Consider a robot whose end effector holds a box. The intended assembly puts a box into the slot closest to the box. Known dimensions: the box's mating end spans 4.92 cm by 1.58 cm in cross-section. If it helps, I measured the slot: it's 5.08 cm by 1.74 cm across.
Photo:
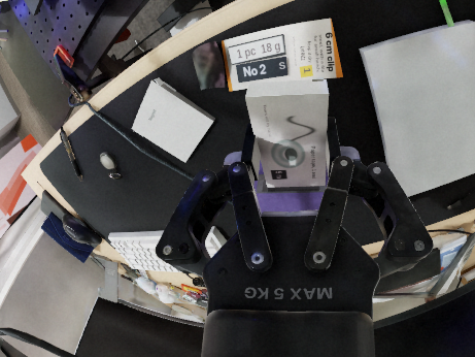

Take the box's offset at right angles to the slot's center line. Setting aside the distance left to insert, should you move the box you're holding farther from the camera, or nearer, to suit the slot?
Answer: Farther

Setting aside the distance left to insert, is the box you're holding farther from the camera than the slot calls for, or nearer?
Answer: Nearer

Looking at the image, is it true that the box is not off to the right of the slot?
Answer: No

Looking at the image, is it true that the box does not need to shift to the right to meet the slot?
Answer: Yes
